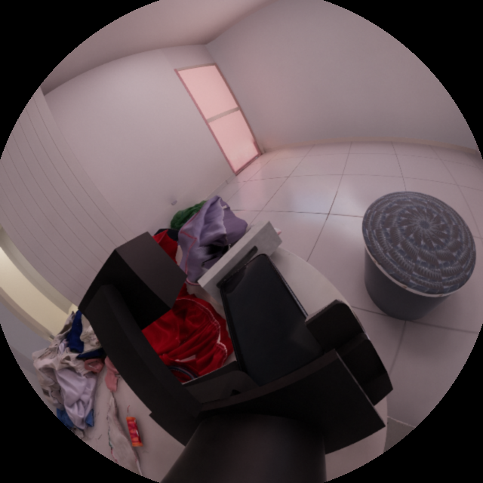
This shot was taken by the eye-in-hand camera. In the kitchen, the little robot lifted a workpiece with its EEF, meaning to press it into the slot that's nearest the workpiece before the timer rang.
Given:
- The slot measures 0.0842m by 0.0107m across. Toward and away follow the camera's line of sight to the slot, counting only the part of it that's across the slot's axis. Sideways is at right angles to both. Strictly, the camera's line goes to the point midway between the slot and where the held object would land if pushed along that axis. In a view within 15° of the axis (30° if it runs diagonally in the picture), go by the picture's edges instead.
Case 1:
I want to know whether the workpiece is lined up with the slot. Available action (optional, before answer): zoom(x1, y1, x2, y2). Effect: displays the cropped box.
zoom(160, 200, 370, 410)
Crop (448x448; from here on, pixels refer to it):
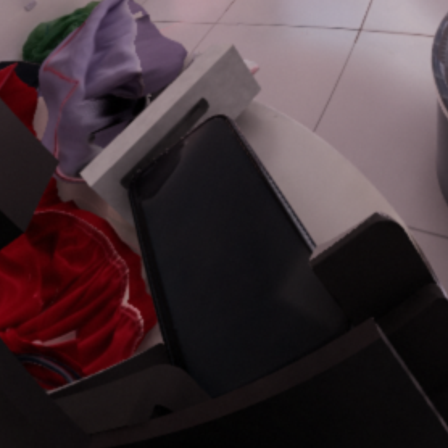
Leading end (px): (174, 147)
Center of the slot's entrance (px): (166, 143)
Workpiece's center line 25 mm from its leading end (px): (184, 172)
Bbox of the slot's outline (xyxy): [118, 95, 211, 192]
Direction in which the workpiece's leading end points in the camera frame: [-0.24, -0.47, 0.85]
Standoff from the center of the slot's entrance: 13.2 mm
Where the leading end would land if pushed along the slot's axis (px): (165, 143)
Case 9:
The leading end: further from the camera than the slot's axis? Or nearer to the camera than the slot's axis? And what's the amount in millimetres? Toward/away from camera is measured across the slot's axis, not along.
Nearer, 0.5 mm
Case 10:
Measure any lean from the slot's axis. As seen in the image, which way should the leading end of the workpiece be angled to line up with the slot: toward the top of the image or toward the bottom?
bottom
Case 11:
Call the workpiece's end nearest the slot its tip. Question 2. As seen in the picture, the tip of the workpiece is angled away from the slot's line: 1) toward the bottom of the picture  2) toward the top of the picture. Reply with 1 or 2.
2
